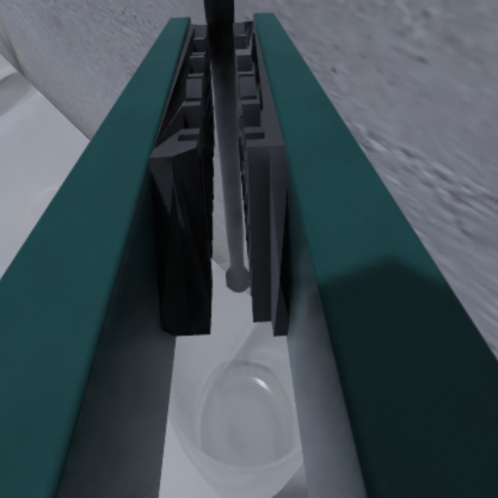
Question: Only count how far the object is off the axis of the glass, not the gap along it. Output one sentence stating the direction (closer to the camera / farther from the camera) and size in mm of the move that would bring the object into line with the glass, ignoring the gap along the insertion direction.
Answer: Move it 5.5 mm closer to the camera.

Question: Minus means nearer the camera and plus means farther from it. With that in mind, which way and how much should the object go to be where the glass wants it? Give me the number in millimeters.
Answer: -5.5 mm

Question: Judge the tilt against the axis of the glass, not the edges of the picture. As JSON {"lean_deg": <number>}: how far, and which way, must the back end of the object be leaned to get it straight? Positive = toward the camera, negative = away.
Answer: {"lean_deg": -2}

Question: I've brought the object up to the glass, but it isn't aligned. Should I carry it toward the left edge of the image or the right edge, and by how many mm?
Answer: The right edge, 0.8 mm

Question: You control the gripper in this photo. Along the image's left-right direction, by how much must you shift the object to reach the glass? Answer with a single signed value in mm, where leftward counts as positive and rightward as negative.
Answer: -0.8 mm
